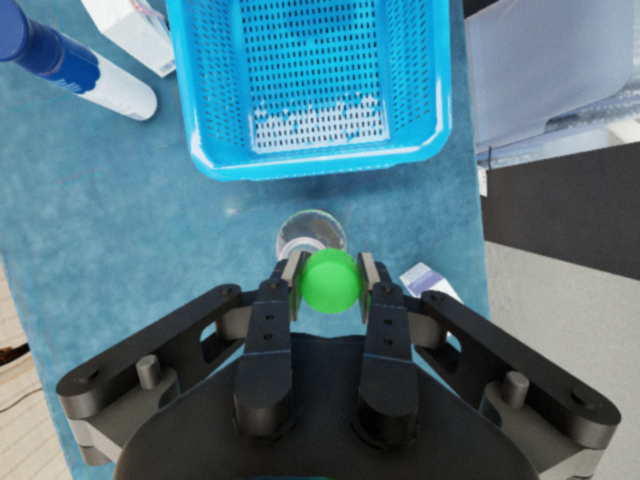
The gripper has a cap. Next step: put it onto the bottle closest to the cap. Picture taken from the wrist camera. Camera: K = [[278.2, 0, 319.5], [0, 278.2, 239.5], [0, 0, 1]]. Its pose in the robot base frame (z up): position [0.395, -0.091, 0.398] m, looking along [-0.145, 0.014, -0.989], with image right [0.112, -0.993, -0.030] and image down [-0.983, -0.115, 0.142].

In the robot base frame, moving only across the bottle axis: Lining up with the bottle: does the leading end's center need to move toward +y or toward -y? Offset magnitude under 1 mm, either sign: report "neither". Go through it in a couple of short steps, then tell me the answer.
Move to the right ≈ -16.7 mm, along [0.11, -0.99, 0.00]
Move toward the bottom of the picture ≈ 0.1 mm, along [-0.99, -0.11, 0.00]
y: -16.7 × -0.99 + 0.1 × -0.11 = 16.5 mm
=> +y
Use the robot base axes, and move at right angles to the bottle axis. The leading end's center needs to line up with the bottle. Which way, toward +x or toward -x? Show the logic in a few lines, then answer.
Move to the right ≈ -16.7 mm, along [0.11, -0.99, 0.00]
Move toward the bottom of the picture ≈ 0.1 mm, along [-0.99, -0.11, 0.00]
x: -16.7 × 0.11 + 0.1 × -0.99 = -1.9 mm
=> -x
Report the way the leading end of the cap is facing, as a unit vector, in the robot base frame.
[0.19, 0.00, -0.98]
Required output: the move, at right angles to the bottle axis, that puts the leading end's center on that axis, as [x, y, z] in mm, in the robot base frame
[-2.0, 16.6, 0.0]
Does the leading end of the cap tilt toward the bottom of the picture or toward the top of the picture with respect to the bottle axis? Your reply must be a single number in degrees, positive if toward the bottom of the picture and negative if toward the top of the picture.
-11
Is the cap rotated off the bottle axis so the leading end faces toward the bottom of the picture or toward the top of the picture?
up
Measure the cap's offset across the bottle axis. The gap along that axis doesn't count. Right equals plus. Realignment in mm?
-16.7 mm
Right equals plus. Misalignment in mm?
16.7 mm
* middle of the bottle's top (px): [302, 269]
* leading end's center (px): [330, 274]
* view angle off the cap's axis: 26°
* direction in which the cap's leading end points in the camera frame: [0.06, -0.33, 0.94]
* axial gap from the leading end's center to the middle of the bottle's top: 11.3 mm
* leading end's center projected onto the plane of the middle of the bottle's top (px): [330, 269]
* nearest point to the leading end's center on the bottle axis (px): [300, 274]
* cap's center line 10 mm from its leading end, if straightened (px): [330, 279]
